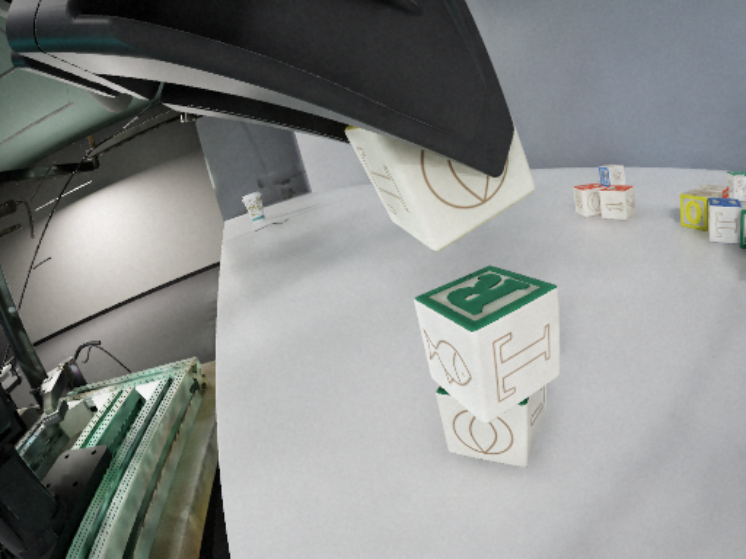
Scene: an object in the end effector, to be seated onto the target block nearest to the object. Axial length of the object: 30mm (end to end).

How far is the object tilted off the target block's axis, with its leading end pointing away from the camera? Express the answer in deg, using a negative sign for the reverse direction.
13
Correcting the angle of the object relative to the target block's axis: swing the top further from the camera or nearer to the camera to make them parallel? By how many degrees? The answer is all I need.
Further, 13 deg
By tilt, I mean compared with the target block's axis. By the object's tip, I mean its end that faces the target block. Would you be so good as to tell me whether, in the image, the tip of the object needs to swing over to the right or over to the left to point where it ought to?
It needs to swing 10° over to the left.
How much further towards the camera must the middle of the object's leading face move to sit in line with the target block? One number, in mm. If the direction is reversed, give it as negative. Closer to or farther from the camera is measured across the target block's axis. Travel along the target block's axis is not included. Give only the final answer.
1.0
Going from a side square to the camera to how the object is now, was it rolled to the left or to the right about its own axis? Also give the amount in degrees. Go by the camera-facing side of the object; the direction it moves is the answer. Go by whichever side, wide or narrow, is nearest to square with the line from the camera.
Right, 22 deg
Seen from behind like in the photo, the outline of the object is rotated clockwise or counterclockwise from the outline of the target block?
clockwise
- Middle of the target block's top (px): (482, 291)
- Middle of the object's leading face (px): (459, 207)
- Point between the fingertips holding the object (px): (463, 148)
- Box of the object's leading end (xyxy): [392, 175, 538, 255]
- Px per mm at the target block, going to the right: 3.6
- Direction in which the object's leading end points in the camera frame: [0.45, 0.77, 0.45]
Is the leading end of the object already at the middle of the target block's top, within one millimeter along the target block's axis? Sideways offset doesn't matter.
No
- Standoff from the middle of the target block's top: 23.6 mm
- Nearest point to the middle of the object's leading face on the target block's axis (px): (467, 206)
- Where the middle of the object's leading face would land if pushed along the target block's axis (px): (475, 290)
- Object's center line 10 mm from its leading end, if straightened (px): (450, 169)
